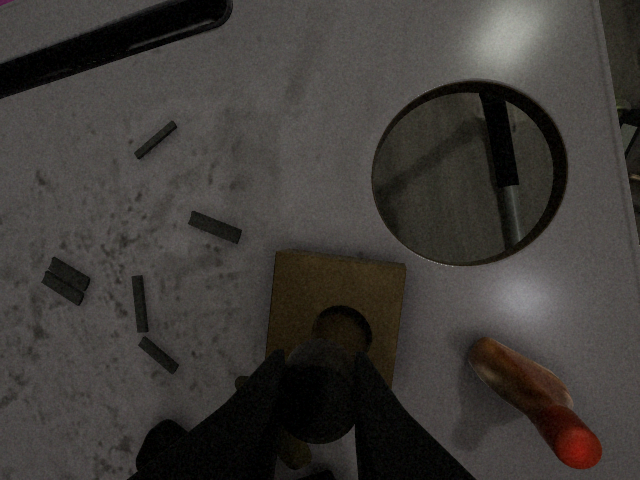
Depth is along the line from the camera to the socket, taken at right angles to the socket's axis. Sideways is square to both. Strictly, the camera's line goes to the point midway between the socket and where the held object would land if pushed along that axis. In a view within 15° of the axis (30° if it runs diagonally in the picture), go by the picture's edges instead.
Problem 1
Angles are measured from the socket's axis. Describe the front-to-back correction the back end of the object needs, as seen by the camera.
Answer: Leaning away from the camera
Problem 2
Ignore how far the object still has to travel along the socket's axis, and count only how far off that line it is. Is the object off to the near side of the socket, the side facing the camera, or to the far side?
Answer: far
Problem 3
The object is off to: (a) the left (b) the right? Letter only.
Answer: a
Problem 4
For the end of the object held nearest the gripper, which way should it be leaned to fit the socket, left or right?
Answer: left
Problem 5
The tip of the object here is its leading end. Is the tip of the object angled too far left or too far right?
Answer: Too far left
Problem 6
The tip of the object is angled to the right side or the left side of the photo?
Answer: It is angled to the left side.
